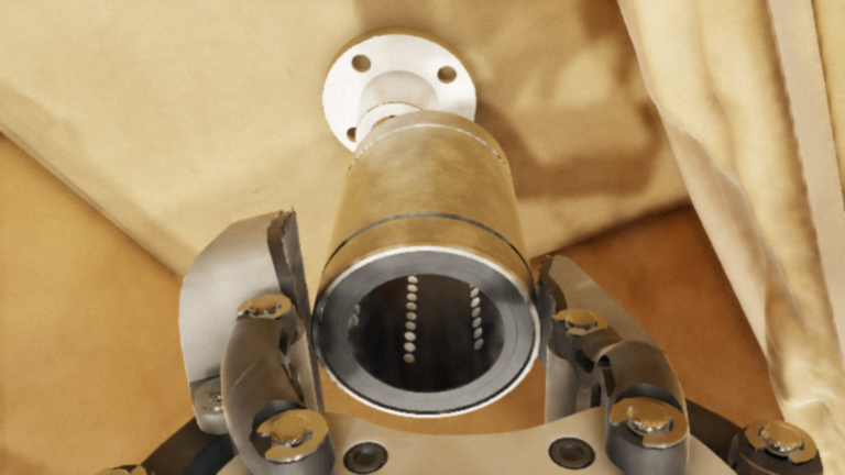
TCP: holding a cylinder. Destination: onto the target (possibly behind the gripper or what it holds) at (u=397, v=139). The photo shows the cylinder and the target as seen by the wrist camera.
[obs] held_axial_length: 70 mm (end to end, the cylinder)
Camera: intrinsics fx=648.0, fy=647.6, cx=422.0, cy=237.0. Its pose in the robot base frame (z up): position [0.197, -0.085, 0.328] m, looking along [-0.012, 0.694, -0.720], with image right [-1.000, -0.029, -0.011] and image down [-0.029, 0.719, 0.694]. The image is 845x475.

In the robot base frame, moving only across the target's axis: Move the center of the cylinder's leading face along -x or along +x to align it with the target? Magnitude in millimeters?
11 mm +x

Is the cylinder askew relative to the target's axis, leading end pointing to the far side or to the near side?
far side

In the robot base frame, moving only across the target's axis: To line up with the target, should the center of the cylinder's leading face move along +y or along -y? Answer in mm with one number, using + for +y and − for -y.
-2

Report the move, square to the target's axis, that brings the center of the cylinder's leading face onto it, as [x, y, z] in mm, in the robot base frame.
[10.7, -1.7, 0.0]

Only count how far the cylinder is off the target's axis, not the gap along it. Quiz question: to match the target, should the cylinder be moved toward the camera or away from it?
Toward it

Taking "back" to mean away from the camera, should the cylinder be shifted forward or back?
forward

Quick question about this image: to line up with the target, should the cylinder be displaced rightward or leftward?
It should be displaced leftward.
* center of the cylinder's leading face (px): [428, 186]
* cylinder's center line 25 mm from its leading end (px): [427, 230]
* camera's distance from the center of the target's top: 21.9 cm
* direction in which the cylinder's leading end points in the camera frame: [0.02, -0.55, 0.84]
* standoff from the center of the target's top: 23 mm
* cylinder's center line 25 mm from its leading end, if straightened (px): [428, 243]
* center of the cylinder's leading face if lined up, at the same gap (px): [394, 181]
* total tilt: 11°
